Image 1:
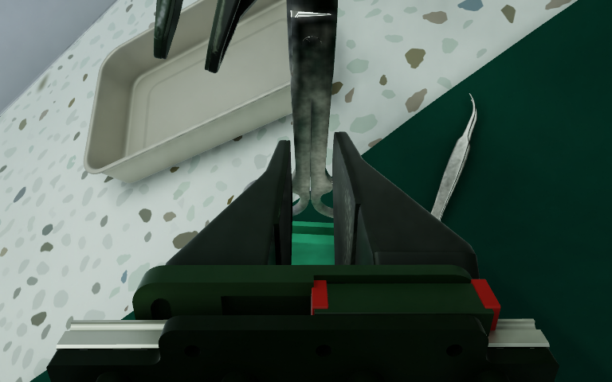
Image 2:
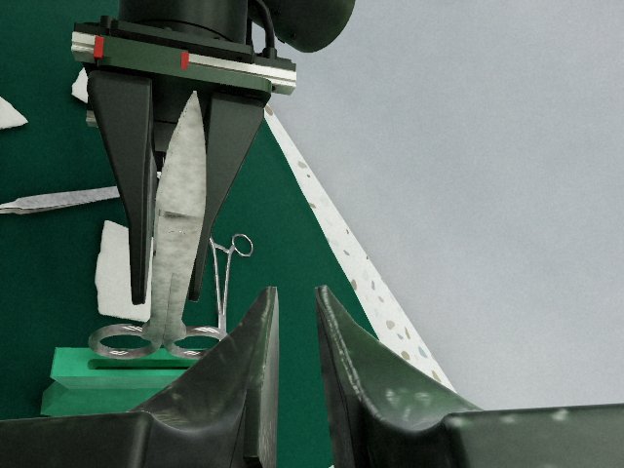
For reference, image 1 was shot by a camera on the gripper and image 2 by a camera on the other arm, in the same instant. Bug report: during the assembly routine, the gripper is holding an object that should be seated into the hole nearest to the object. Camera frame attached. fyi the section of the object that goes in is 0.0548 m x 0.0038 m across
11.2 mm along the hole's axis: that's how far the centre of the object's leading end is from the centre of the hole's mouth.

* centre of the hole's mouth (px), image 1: (314, 230)
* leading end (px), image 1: (310, 216)
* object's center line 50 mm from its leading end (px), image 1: (310, 142)
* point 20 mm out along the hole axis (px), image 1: (317, 200)
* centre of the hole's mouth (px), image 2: (155, 364)
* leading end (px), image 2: (160, 356)
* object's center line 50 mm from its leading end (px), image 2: (168, 301)
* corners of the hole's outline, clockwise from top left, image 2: (88, 359), (218, 359), (218, 369), (86, 369)
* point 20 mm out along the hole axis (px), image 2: (153, 355)
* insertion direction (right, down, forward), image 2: [-0.26, 0.42, 0.87]
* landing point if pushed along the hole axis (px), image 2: (161, 360)
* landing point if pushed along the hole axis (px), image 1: (308, 233)
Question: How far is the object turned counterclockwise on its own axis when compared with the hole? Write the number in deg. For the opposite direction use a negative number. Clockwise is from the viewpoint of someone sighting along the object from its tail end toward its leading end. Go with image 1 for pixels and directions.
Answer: +1
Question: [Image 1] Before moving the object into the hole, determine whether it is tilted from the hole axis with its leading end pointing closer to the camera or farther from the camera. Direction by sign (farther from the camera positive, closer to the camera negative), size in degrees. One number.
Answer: +11
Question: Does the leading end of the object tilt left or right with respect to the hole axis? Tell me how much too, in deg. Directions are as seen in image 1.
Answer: right, 2°
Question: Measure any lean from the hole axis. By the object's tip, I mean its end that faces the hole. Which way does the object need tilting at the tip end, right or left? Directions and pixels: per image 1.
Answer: Left
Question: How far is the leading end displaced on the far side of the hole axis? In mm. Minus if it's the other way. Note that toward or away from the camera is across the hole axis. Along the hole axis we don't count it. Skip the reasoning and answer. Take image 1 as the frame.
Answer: -1.7
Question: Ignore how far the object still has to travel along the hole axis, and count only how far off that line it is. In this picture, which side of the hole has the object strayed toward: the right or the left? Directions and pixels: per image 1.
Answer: It has strayed toward the left.
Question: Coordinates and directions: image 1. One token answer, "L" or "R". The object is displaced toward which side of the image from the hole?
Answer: L
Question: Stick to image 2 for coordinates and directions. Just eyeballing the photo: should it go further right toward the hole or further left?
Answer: It should go further left.
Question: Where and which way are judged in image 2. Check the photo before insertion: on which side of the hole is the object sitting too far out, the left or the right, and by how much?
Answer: The right, 2.5 mm
